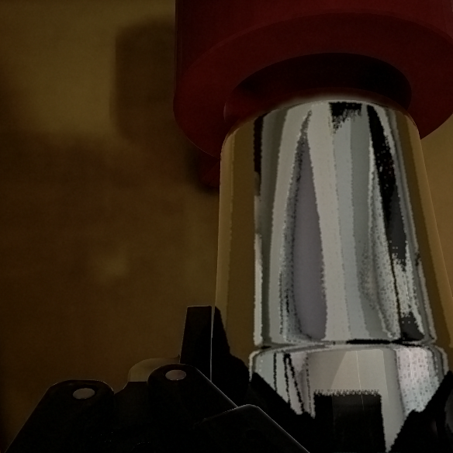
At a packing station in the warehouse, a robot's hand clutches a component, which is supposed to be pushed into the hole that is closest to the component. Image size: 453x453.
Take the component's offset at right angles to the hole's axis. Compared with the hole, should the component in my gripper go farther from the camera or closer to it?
It should go farther from the camera.
